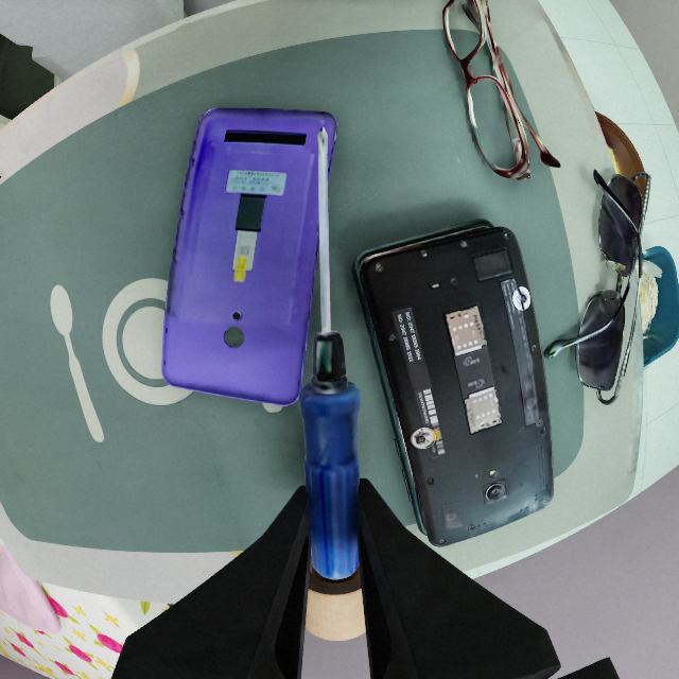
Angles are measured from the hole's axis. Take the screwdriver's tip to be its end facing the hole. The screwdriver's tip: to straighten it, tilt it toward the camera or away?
Toward, by 5°.
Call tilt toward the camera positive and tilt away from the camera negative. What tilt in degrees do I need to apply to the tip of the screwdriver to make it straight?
+5°
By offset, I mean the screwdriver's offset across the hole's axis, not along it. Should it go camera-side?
No.
